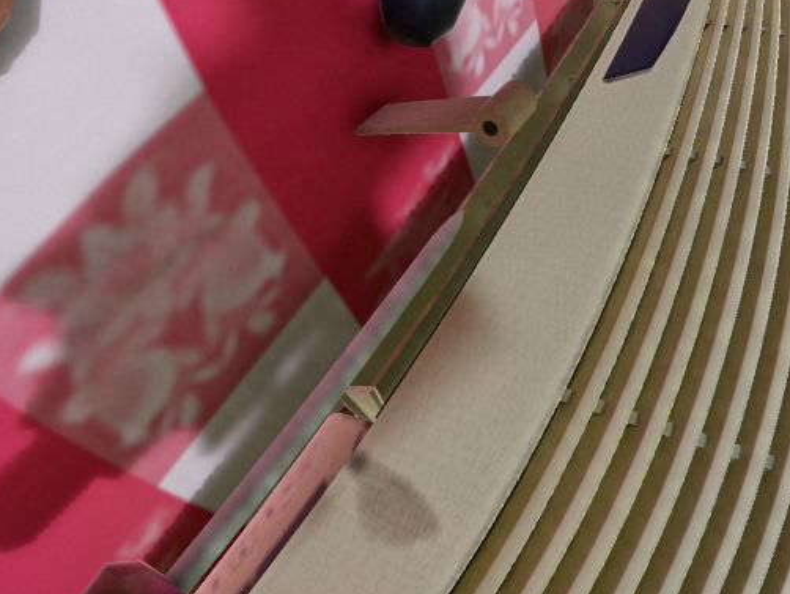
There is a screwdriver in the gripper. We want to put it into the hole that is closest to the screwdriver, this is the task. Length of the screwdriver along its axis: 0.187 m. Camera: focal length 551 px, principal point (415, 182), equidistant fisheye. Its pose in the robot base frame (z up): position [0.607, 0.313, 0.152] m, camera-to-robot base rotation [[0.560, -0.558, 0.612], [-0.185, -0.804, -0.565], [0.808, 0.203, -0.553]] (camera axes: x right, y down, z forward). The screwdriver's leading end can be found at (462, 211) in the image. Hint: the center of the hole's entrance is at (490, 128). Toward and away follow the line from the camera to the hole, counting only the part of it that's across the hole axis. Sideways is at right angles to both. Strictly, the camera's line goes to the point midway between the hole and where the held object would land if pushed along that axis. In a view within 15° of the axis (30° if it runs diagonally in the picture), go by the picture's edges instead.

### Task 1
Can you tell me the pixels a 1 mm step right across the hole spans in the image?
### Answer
3.4
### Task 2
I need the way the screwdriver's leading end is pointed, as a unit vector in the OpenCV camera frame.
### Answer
[0.47, -0.53, 0.70]
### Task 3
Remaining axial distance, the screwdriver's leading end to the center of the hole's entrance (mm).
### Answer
32.9 mm
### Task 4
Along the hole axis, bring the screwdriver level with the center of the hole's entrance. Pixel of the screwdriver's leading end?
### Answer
(520, 143)
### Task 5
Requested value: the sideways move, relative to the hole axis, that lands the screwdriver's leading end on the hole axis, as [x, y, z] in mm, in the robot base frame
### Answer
[0.0, 3.3, -9.5]
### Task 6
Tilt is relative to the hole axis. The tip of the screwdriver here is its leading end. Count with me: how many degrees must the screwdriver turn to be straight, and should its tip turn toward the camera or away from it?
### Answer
6 degrees, toward the camera.
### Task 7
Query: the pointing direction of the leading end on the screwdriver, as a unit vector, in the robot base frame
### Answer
[0.99, -0.05, -0.11]
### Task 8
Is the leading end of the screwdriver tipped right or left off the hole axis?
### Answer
Left
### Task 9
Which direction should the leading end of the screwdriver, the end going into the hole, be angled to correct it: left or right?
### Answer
right
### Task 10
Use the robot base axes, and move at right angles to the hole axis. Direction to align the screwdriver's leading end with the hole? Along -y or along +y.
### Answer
+y
